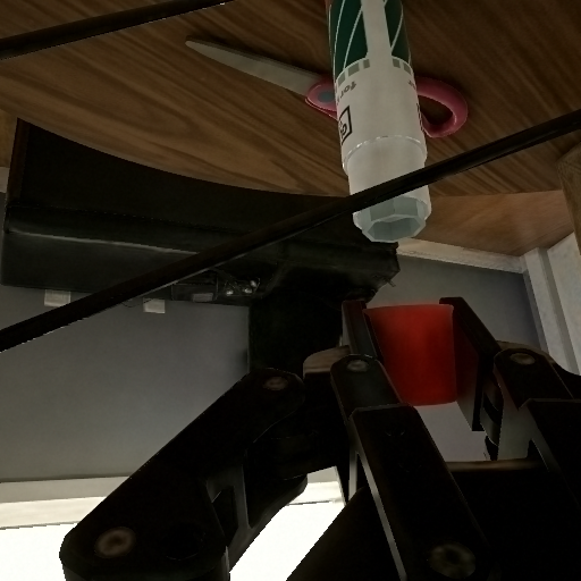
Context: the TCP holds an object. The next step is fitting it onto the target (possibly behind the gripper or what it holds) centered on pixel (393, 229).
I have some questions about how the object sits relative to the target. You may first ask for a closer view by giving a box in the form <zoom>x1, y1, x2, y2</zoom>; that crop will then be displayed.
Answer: <zoom>300, 140, 560, 400</zoom>
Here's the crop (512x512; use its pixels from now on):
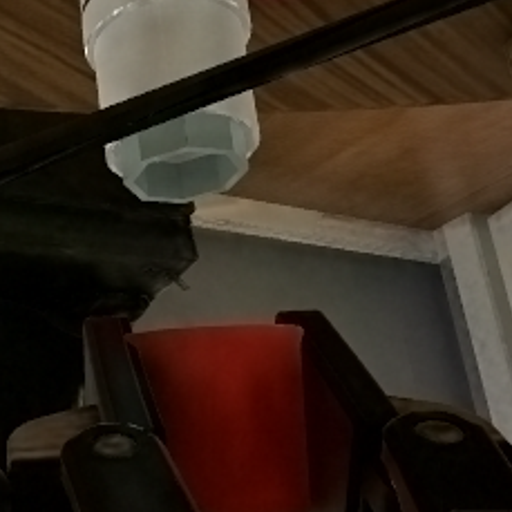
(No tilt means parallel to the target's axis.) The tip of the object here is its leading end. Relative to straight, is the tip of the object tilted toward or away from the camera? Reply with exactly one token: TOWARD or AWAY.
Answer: TOWARD
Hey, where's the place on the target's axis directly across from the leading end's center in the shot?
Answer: (206, 329)
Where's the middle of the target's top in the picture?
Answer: (185, 176)
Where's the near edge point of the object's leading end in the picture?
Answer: (206, 325)
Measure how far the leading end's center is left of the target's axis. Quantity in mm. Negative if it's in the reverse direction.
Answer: -0.2
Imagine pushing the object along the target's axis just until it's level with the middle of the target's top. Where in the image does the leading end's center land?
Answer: (187, 180)
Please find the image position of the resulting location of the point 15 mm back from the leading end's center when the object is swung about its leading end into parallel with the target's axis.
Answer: (222, 433)
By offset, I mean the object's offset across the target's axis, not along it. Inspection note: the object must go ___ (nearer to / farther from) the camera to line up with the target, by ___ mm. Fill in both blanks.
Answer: Nearer to, 1.7 mm
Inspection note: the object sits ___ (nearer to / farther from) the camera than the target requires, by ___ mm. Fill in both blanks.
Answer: Farther from, 1.7 mm
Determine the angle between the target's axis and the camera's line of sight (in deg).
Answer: 64
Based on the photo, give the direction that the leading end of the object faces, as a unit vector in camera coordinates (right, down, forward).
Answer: [-0.04, -0.99, 0.11]
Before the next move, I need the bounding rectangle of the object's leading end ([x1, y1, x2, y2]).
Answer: [117, 323, 302, 340]
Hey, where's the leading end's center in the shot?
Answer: (208, 332)
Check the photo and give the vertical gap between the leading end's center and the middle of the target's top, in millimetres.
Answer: 24.7
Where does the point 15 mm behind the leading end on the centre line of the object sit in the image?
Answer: (215, 436)
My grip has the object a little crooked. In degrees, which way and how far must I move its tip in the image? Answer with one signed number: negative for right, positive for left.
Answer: 4°
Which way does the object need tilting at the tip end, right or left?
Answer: Left
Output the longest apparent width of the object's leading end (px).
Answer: 185
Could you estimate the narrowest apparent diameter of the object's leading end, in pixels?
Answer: 13
